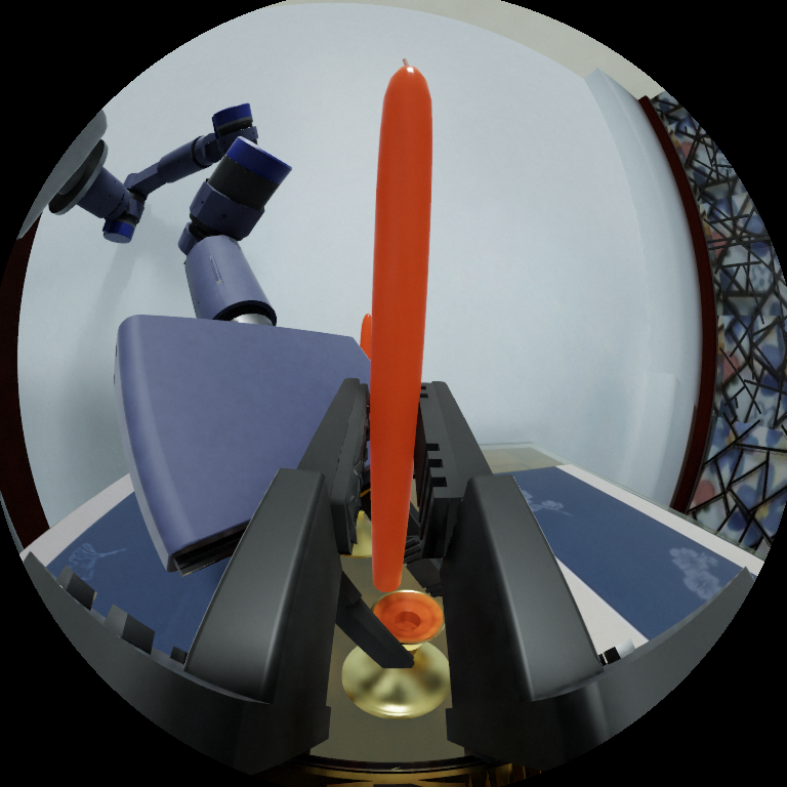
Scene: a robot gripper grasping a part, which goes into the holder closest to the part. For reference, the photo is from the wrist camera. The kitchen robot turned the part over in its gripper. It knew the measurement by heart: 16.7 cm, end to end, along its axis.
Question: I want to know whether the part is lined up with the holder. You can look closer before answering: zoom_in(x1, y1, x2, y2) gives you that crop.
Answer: zoom_in(330, 460, 530, 660)
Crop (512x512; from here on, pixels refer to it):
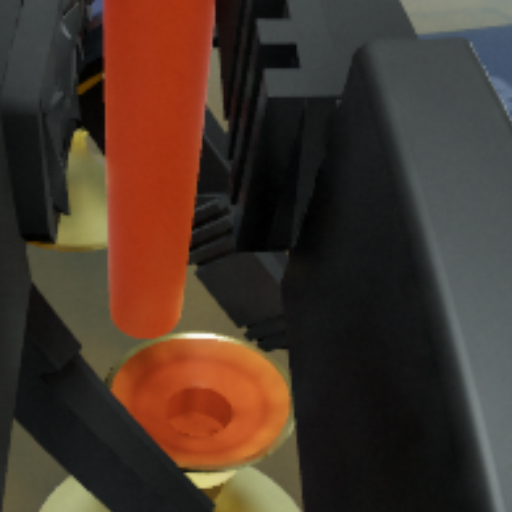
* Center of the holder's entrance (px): [201, 395]
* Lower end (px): [145, 311]
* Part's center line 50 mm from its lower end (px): [154, 120]
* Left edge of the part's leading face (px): [110, 307]
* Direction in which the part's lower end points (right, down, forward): [-0.04, 0.91, 0.42]
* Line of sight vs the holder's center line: 39°
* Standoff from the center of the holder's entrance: 20.8 mm
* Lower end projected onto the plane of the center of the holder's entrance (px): [139, 385]

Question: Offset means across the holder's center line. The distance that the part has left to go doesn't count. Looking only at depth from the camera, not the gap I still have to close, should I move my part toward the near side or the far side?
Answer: Toward the near side.

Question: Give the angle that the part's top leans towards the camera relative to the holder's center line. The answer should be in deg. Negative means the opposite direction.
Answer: 18

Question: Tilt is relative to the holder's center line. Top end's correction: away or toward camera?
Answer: away
